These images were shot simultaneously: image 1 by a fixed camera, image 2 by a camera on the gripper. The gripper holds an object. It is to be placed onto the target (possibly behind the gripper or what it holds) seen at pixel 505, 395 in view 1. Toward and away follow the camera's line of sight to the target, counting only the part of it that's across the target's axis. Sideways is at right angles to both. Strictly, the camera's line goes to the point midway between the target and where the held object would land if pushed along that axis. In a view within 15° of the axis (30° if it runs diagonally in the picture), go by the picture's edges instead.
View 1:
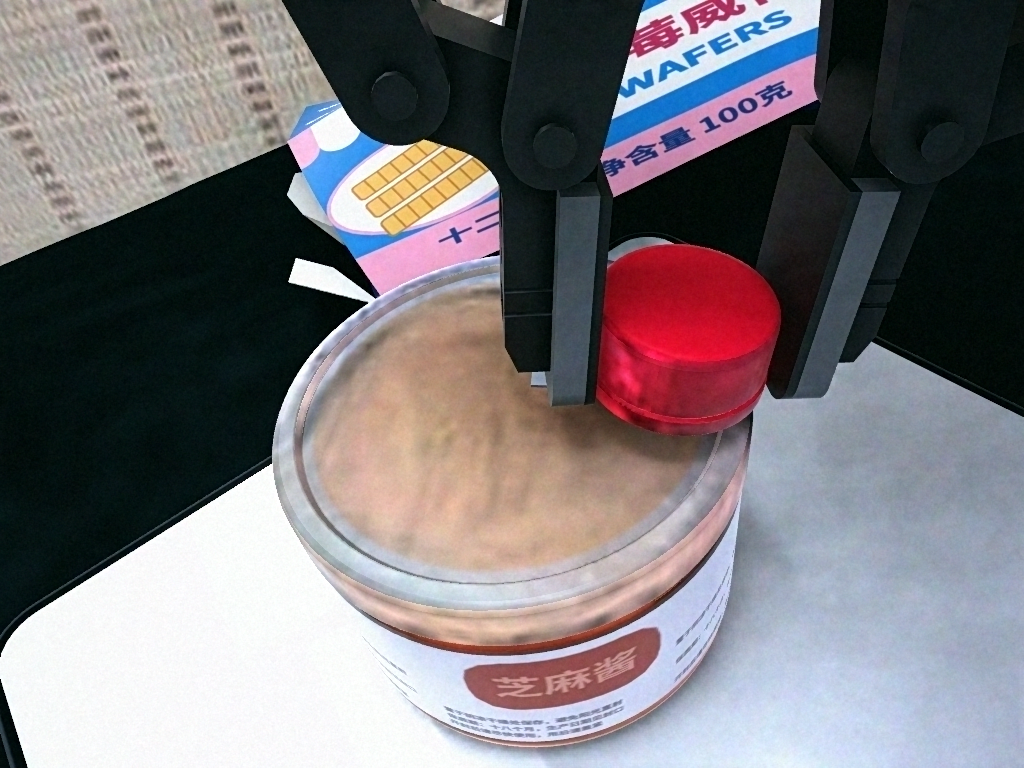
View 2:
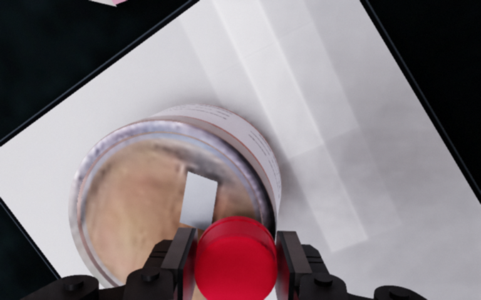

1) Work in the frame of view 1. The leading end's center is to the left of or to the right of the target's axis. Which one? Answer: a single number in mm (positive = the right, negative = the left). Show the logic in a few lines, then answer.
Leading end at (672, 367), target at (505, 395)
Gap along the axis ≈ 6.6 mm
Pushed straight on, it lands at (672, 394)
Its miss has a component of 166.1 px to the right
Scale that way ≈ 5.68 px/mm
Offset = 166.1 / 5.68 = 29.2 mm
Answer: 29.2

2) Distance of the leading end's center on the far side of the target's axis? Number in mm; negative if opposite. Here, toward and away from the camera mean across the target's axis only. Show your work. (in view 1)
View 1: leading end at (672, 367), target at (505, 395)
View 2: leading end at (236, 253), target at (167, 225)
Let g be the gap along the axis, d the offset away from view 1's camera, and s the offset to the right in view 1
s ≈ 29.2 mm
In view 1 it looks -1.2 mm out along the axis: 0.7 g + 0.71 d - 0.11 s = -1.2
In view 2 it looks -7.1 mm out along the axis: 0.51 g - 0.73 d - 0.45 s = -7.1
Solving: g = 6.6 mm, d = -3.7 mm
Answer: -3.7

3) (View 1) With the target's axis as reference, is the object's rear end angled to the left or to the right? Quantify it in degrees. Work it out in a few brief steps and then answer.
Leading end at (672, 367)
10 mm back along its center line: (682, 321)
If it were straight, that would be at (673, 322)
The difference has a component of 9.2 px to the right
At about 6.43 px/mm, that's 9.2 / 6.43 = 1.4 mm
Its rear end leans asin(1.4 / 10) = 8° that way, so its leading end points to the left
Answer: Right, 8 degrees
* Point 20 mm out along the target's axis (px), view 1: (487, 311)
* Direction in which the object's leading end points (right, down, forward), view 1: [0.00, 0.71, 0.71]
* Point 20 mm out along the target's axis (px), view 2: (149, 248)
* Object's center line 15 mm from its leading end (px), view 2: (235, 274)
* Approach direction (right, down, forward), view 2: [0.15, -0.24, 0.96]
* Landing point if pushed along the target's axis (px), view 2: (239, 245)
